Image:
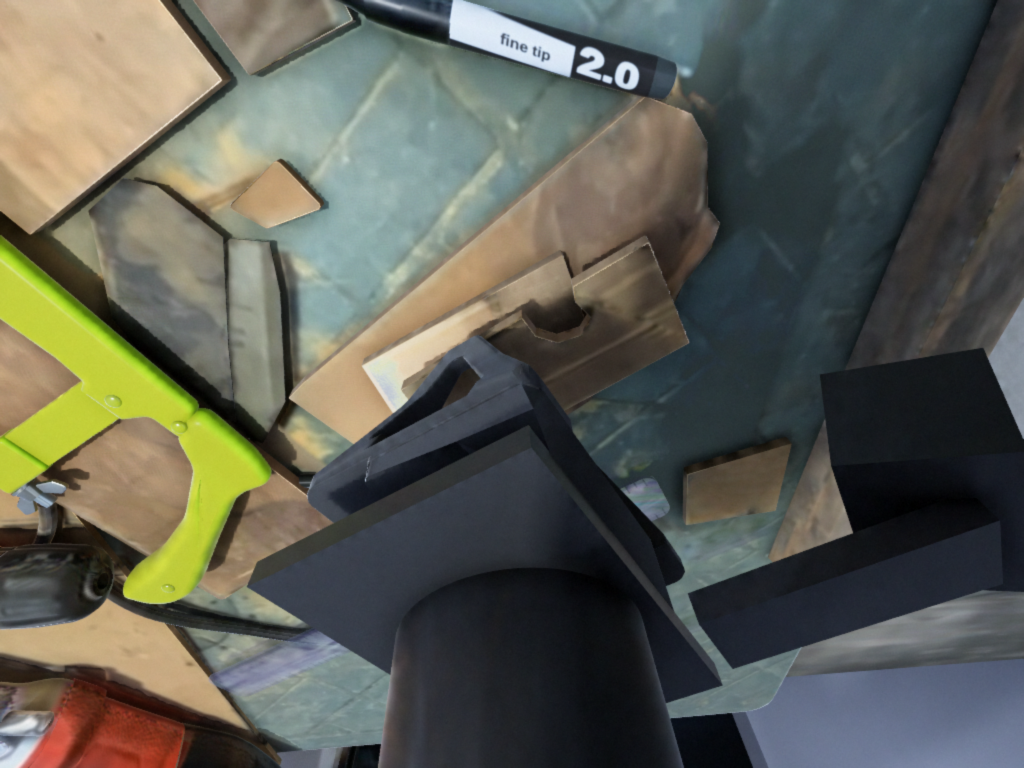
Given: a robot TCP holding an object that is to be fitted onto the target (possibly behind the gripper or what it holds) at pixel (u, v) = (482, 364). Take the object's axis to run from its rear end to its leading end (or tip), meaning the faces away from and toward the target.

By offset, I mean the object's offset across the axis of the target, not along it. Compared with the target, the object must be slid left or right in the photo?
Left
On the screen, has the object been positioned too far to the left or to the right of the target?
It has been positioned too far to the right.
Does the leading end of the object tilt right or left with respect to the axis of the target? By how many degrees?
1 degree left
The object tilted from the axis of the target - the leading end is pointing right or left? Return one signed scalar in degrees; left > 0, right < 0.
1
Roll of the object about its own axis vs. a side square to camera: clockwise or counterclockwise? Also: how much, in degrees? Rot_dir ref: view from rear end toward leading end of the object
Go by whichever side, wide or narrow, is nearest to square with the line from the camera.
17 degrees counterclockwise
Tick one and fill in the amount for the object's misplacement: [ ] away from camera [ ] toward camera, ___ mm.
Toward camera, 9.6 mm
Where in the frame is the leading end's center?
(541, 359)
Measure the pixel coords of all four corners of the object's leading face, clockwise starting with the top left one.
(394, 385), (643, 234), (689, 332), (461, 456)
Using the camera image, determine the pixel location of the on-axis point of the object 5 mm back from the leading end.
(543, 365)
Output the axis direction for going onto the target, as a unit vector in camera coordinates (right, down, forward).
[-0.07, -0.55, 0.83]
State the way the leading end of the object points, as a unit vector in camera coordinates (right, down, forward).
[-0.09, -0.55, 0.83]
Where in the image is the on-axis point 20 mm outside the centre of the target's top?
(483, 390)
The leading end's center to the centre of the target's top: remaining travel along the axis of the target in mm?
17.2 mm
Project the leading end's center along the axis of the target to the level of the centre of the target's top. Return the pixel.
(536, 338)
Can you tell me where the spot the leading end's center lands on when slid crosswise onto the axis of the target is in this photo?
(483, 386)
